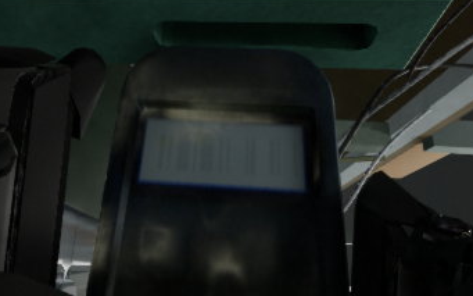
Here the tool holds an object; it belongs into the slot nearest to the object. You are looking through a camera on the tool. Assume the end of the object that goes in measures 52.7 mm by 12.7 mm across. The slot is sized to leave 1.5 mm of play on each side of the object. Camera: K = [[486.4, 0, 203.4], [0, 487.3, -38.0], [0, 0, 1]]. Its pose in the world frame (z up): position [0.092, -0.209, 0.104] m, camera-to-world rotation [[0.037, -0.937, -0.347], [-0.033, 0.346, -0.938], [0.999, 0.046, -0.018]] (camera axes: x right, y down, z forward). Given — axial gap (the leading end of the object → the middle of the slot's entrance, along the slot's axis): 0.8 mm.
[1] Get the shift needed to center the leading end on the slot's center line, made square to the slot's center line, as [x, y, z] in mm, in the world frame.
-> [7.4, 5.3, 8.4]
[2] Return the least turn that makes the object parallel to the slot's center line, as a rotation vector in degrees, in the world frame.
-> [1, 1, 1]
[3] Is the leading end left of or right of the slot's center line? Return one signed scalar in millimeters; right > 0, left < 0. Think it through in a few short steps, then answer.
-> Leading end at (227, 52), slot at (262, 36)
Gap along the axis ≈ 0.8 mm
Pushed straight in, it lands at (227, 49)
Its miss has a component of 35.0 px left
Scale that way ≈ 3.82 px/mm
Offset = 35.0 / 3.82 = 9.2 mm
=> -9.2
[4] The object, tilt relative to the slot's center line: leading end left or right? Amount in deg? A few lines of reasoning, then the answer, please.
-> Leading end at (227, 52)
50 mm back along its center line: (217, 271)
If it were straight, that would be at (222, 272)
The difference has a component of 5.2 px left
At about 4.75 px/mm, that's 5.2 / 4.75 = 1.1 mm
Its rear end leans asin(1.1 / 50) = 1° that way, so its leading end points right
=> right, 1 degree
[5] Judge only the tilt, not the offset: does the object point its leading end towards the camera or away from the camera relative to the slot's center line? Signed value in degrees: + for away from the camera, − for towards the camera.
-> 1
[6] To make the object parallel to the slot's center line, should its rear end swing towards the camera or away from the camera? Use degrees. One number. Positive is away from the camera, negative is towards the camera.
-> 1
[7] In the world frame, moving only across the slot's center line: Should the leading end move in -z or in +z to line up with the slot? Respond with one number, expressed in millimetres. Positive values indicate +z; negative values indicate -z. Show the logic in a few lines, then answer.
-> Move right ≈ 9.1 mm, along [0.06, 0.05, 1.00]
Move away from the camera ≈ -8.4 mm, along [-0.81, -0.58, 0.08]
z: 9.1 × 1.0 + -8.4 × 0.08 = 8.4 mm
=> 8.4
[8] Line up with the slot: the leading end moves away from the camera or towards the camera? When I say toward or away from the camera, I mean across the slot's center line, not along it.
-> towards
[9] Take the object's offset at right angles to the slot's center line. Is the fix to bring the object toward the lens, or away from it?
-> Toward the lens, 8.4 mm.
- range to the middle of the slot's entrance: 12.6 cm
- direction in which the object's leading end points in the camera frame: [0.07, -0.81, 0.58]
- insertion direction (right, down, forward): [0.05, -0.83, 0.56]
